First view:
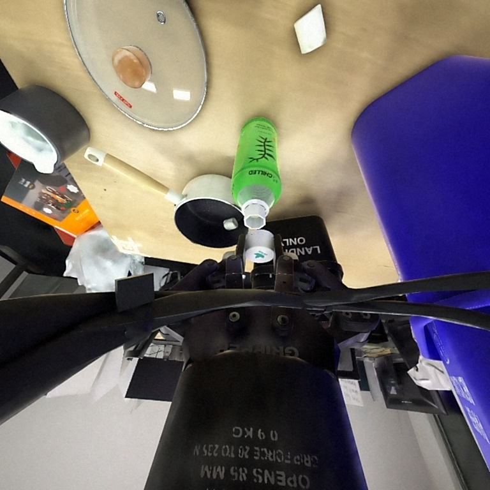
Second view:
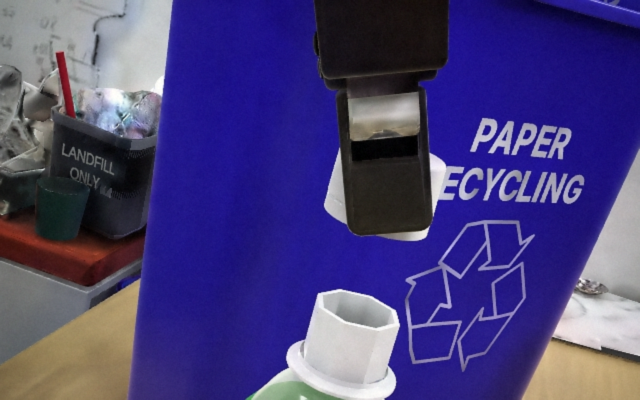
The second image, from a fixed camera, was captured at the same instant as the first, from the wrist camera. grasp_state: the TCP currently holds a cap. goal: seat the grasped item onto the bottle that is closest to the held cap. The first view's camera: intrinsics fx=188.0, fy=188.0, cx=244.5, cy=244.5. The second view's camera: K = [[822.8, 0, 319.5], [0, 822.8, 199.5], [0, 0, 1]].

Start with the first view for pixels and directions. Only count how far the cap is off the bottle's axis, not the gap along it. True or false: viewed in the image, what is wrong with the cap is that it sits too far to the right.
True
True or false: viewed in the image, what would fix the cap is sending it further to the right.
False
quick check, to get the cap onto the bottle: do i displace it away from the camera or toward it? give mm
away from the camera, 1.8 mm
